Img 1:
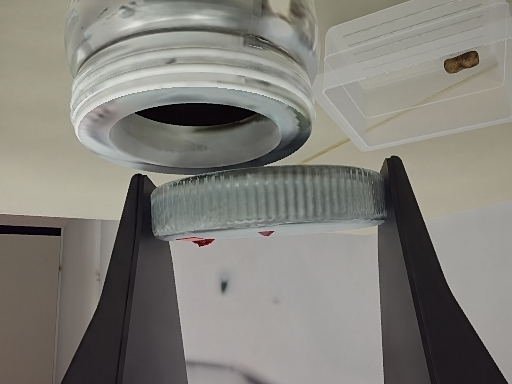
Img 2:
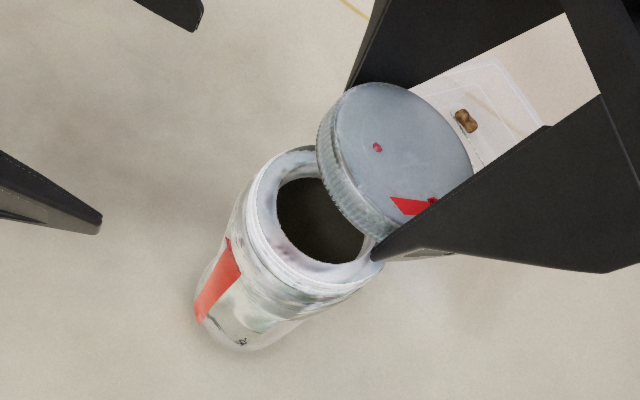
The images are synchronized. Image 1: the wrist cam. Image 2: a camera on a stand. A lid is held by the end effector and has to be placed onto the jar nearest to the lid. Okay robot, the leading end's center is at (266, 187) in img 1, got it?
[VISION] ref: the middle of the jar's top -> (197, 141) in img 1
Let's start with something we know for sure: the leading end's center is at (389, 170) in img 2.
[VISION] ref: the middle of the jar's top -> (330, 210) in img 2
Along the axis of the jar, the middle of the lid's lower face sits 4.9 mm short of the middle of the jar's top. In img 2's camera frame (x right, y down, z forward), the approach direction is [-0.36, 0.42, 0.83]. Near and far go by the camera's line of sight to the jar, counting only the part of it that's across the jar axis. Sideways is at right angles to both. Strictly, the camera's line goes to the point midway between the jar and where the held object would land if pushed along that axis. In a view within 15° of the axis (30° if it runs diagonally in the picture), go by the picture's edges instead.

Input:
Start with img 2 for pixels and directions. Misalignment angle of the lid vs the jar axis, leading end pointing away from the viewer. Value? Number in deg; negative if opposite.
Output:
-6

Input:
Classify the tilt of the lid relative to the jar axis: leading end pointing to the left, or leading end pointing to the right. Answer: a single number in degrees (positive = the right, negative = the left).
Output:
-5

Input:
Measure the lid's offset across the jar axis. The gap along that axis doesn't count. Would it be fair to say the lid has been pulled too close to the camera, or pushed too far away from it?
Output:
pushed

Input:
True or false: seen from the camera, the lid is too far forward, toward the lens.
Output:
False
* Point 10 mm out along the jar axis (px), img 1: (198, 190)
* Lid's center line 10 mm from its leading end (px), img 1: (269, 230)
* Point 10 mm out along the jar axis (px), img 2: (343, 195)
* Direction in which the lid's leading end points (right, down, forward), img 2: [-0.47, 0.41, 0.78]
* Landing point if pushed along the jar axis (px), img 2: (381, 178)
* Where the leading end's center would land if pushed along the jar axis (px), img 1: (265, 167)
